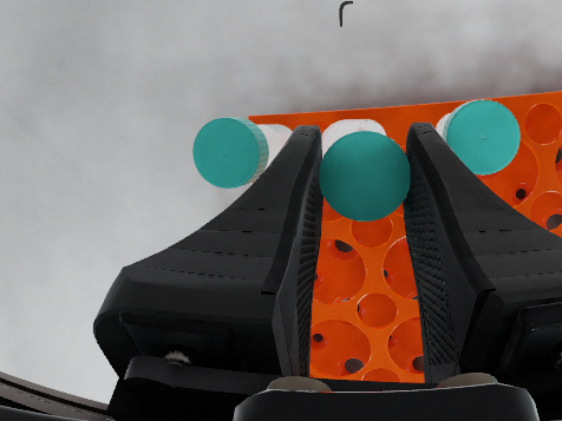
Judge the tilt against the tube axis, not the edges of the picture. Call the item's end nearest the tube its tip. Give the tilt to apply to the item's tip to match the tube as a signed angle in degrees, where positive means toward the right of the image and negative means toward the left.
+6°

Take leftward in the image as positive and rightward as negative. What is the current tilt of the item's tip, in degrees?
6°

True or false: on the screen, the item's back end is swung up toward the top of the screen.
True

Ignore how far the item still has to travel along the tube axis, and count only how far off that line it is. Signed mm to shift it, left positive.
5.8 mm

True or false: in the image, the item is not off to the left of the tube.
True

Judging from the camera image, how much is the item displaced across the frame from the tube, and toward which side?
5.8 mm toward the right

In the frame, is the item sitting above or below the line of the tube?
Below
